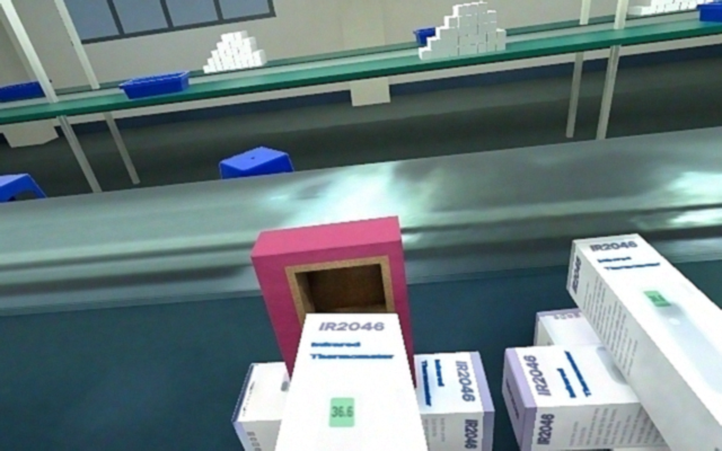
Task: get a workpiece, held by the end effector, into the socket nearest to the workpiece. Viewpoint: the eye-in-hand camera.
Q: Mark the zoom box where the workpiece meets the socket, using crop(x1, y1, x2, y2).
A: crop(220, 150, 520, 450)
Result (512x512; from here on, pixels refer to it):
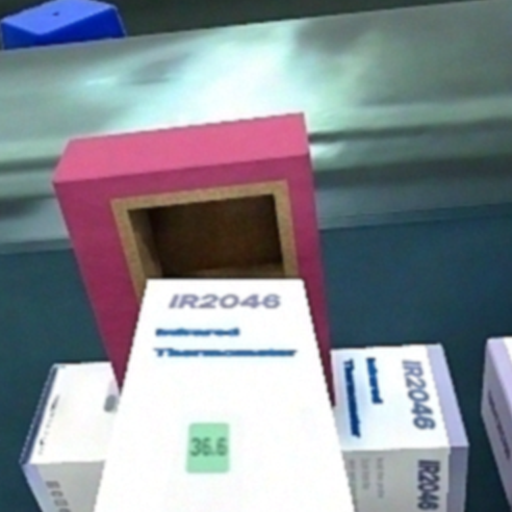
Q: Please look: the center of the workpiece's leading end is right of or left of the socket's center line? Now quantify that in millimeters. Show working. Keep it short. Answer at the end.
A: Leading end at (224,345), socket at (211,259)
Gap along the axis ≈ 25.4 mm
Pushed straight in, it lands at (226,290)
Its miss has a component of 16.6 px right
Scale that way ≈ 2.91 px/mm
Offset = 16.6 / 2.91 = 5.7 mm
=> 5.7 mm right
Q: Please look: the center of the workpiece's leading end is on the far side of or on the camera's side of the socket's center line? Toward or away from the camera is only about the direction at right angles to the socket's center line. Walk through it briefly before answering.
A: Leading end at (224,345), socket at (211,259)
Gap along the axis ≈ 25.4 mm
Pushed straight in, it lands at (226,290)
Its miss has a component of 30.2 px away from the camera
Scale that way ≈ 2.24 px/mm
Offset = 30.2 / 2.24 = 13.5 mm
=> Far side
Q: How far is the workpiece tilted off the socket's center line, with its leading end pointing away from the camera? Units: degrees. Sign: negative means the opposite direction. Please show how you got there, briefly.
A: If it were straight, the workpiece would be seen about 47° from end-on
It's seen about 33° from end-on
Its rear end leans 47 - 33 = 14° towards the camera, so its leading end points away from the camera
=> 14
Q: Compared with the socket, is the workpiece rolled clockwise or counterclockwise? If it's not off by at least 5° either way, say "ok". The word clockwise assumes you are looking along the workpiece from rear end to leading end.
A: Clockwise
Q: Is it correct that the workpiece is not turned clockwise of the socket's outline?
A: No
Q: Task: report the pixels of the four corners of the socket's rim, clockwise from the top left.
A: (126,209), (273,193), (289,304), (155,318)
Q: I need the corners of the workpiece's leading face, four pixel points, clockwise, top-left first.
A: (148,278), (301,278), (296,409), (151,410)
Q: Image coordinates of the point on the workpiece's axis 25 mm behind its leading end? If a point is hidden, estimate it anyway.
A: (224,396)
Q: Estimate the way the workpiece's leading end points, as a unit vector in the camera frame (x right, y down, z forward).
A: [-0.02, -0.26, 0.96]
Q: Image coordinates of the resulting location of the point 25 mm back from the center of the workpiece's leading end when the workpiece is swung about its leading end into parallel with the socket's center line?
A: (222,412)
